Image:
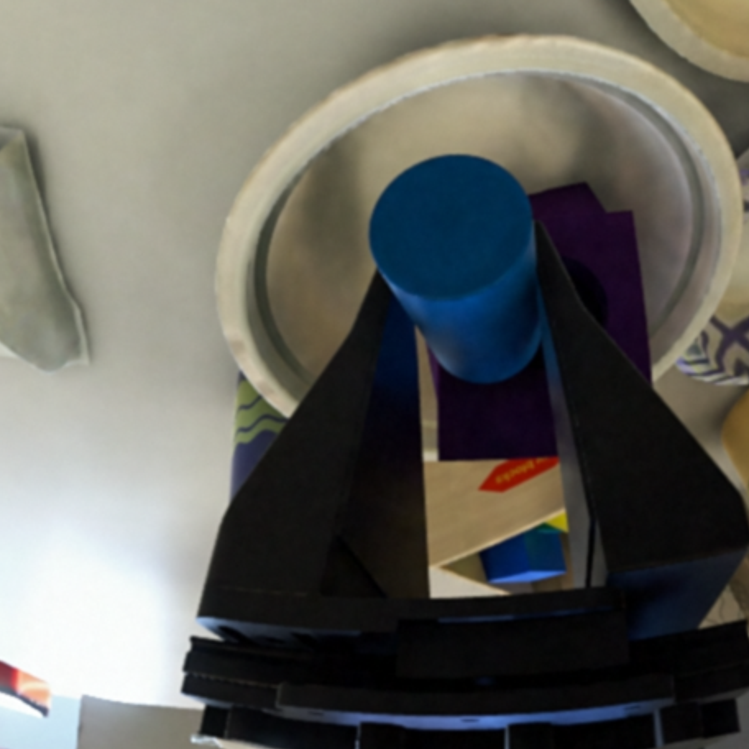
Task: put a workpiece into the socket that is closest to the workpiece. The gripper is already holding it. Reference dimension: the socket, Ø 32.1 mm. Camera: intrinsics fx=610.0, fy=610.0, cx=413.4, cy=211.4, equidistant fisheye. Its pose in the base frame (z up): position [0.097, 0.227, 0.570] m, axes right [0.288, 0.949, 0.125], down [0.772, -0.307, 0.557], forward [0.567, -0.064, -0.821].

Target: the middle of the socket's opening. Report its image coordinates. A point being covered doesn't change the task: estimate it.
[549, 311]
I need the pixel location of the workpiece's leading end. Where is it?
[485, 329]
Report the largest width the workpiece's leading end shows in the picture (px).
112
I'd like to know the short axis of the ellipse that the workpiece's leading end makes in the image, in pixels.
104
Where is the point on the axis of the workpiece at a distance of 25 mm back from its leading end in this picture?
[473, 294]
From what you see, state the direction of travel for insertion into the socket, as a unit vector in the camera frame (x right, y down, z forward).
[0.19, 0.39, 0.90]
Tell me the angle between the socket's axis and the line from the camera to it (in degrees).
14
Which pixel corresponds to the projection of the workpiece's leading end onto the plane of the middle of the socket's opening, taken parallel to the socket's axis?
[486, 332]
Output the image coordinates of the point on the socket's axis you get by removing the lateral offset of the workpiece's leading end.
[549, 308]
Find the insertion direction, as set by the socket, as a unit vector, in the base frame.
[0.87, 0.00, -0.50]
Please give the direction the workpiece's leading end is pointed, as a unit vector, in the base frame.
[0.92, 0.00, -0.39]
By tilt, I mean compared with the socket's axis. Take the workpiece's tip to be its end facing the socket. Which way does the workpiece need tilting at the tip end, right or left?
Left
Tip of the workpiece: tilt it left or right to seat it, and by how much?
Left by 2°
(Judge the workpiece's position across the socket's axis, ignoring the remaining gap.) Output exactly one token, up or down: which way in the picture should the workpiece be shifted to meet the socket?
up
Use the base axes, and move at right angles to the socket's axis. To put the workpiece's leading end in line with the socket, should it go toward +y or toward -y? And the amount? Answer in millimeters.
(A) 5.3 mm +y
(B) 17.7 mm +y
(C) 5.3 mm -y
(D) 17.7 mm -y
B
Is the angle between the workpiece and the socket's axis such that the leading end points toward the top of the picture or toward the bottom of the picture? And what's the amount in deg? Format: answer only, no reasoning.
7° down
